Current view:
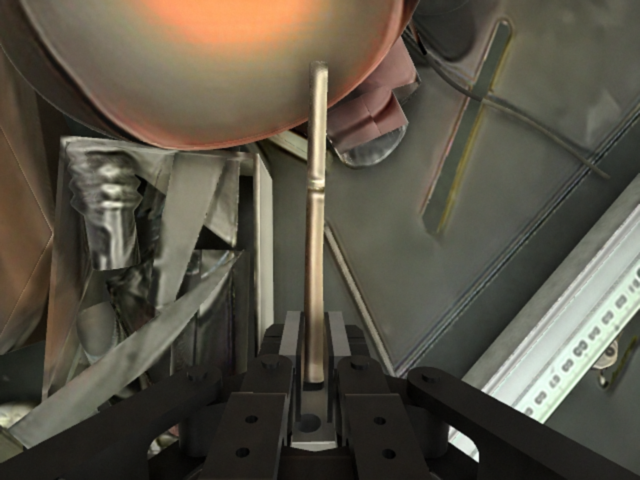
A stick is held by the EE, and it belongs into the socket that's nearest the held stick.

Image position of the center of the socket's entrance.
[308, 383]
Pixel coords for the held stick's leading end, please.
[313, 379]
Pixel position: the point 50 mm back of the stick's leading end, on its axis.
[315, 256]
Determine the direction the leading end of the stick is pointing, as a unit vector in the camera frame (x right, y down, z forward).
[-0.02, 0.97, 0.24]
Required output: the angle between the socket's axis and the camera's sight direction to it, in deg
53.9 deg
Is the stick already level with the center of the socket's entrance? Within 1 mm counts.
yes
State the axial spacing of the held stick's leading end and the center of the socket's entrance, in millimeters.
0 mm
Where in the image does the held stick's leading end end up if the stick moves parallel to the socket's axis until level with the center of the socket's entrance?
[313, 380]
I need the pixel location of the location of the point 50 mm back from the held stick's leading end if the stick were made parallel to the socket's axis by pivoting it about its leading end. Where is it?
[311, 258]
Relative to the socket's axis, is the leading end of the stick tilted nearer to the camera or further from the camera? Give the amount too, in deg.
nearer, 2.4 deg
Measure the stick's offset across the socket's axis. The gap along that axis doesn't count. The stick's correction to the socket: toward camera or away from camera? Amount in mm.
Toward camera, 2 mm.
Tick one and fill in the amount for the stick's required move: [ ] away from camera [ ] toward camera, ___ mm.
Toward camera, 2 mm
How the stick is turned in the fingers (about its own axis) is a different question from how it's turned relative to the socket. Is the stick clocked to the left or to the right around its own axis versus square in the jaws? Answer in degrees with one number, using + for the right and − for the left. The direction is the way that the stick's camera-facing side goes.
+0.9
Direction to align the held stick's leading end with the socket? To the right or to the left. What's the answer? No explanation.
left
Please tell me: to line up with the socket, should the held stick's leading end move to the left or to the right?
left
